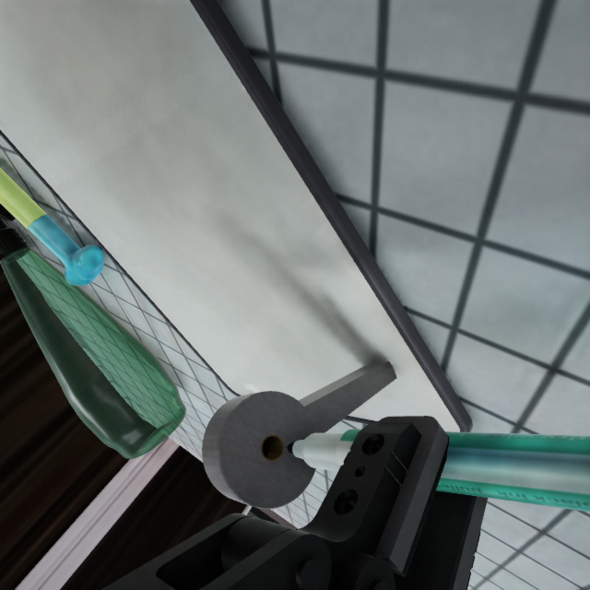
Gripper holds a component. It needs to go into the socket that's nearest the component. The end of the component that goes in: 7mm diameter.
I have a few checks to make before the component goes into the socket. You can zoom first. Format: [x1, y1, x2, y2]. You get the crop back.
[240, 410, 340, 510]
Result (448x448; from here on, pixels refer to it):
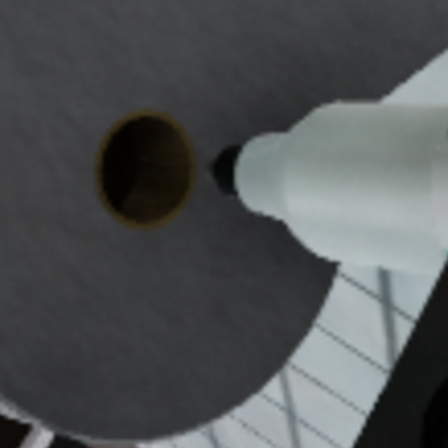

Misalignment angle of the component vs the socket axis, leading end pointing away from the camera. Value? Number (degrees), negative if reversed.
-10.7

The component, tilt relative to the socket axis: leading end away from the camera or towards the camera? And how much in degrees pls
10.7 deg towards

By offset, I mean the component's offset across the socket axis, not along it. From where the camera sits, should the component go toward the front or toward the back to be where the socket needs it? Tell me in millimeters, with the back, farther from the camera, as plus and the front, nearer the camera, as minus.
-6 mm

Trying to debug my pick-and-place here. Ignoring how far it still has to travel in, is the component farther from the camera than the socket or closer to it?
Farther

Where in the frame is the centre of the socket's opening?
[146, 169]

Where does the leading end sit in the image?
[212, 169]

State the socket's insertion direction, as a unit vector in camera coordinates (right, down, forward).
[-0.48, 0.26, 0.84]

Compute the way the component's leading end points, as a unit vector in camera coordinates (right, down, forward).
[-0.63, 0.21, 0.75]

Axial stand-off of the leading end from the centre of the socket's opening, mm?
2 mm

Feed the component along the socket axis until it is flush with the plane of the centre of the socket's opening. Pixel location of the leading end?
[203, 168]

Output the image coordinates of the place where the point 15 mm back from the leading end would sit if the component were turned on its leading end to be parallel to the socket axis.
[299, 175]
